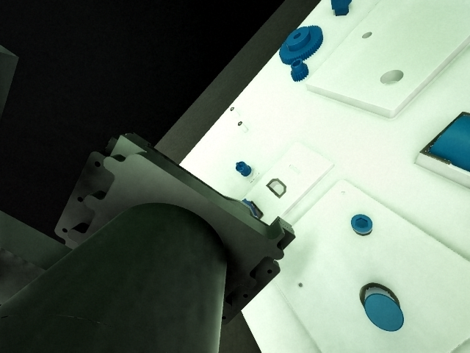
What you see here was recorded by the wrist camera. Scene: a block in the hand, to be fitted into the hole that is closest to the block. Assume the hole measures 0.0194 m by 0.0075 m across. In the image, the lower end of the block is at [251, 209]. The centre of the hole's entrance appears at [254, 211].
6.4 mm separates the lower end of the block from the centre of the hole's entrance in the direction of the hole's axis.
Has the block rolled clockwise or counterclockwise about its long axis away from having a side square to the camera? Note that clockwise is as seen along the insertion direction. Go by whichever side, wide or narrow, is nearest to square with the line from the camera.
counterclockwise

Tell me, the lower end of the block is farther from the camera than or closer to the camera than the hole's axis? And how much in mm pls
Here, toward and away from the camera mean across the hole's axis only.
closer, 0.1 mm

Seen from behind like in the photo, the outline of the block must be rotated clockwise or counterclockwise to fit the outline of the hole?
counterclockwise

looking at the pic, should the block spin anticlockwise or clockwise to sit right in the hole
anticlockwise
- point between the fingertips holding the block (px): [241, 208]
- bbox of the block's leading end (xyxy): [245, 201, 257, 218]
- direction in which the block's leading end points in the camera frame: [0.57, 0.17, 0.80]
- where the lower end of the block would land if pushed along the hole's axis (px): [254, 211]
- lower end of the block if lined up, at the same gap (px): [251, 209]
